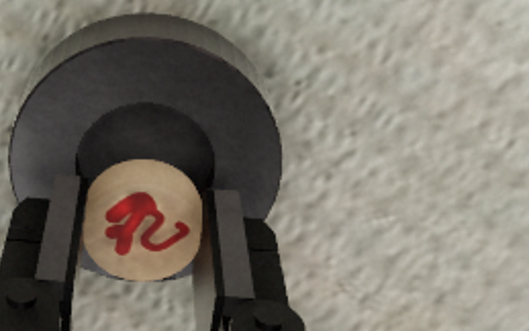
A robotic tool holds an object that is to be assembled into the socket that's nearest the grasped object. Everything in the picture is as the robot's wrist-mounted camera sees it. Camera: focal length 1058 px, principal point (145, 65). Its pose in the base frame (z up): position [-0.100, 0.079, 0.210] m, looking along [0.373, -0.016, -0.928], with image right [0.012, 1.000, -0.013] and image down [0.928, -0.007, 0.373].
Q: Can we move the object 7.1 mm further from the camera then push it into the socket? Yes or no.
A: No. That move goes the wrong way. Tilt the object's tail end 6.1 deg nearer to the camera, pivoting on its leading end. Shift the object 7.1 mm nearer to the camera. Then guide it straight in.
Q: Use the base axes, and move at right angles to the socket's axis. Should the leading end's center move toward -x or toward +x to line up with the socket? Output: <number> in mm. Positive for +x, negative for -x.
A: -7.1
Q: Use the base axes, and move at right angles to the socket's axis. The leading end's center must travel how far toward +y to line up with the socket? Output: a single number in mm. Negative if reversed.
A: 0.5
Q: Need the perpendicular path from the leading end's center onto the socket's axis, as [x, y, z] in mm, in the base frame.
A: [-7.1, 0.5, 0.0]
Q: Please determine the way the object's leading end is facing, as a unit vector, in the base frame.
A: [-0.11, 0.00, -0.99]
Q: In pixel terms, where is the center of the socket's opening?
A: (145, 166)
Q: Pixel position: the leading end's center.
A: (143, 204)
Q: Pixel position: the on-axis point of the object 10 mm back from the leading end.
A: (142, 234)
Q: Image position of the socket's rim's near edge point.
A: (147, 102)
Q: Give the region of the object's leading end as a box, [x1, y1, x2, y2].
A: [84, 156, 201, 251]
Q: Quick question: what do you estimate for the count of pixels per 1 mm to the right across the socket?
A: 4.8
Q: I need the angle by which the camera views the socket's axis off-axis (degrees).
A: 27.4 deg
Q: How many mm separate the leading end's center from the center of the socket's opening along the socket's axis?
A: 3.4 mm
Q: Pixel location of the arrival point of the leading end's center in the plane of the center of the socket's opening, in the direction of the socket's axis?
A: (143, 196)
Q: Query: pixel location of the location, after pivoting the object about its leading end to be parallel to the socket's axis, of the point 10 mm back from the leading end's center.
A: (142, 230)
